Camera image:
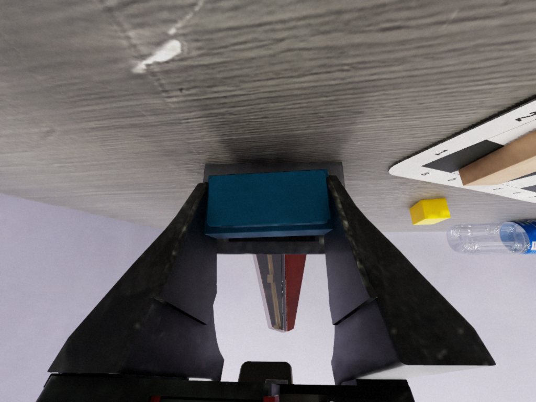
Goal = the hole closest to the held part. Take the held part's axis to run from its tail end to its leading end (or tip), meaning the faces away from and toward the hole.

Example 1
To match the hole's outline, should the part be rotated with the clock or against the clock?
with
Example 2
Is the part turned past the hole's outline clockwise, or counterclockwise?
counterclockwise
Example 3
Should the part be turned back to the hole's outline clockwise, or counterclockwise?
clockwise
